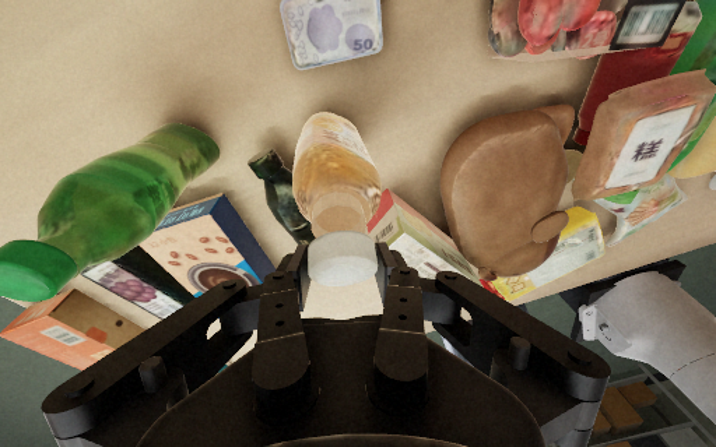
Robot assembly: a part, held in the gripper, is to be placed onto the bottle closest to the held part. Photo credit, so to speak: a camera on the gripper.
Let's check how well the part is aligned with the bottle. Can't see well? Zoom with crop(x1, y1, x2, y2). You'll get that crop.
crop(240, 170, 380, 310)
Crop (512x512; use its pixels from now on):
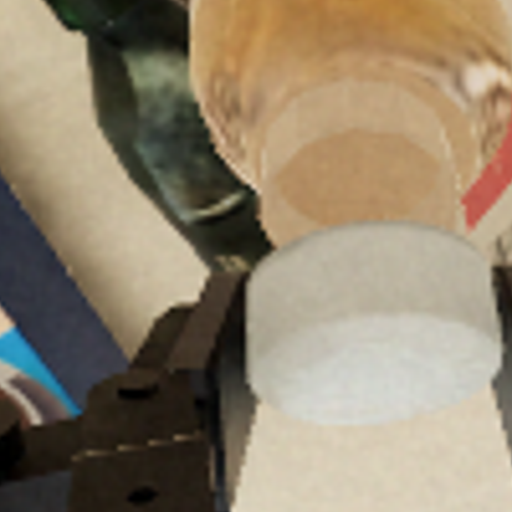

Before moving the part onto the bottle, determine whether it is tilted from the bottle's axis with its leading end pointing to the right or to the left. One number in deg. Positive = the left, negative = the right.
1

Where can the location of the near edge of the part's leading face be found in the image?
(364, 218)

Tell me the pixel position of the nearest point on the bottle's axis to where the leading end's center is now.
(363, 241)

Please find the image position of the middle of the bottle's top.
(361, 207)

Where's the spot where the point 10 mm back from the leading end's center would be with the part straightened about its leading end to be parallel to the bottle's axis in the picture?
(372, 325)

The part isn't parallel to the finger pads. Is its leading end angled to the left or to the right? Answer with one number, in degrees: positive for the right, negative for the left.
-4

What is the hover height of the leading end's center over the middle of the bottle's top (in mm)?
9.0

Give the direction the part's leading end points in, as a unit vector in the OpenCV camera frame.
[-0.12, -0.83, 0.55]

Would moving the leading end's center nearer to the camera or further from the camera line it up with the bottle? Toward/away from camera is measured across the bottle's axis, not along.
Nearer

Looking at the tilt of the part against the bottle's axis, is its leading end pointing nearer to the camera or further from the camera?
Nearer

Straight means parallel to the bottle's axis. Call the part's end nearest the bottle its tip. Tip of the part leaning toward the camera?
Yes

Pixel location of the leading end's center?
(369, 282)
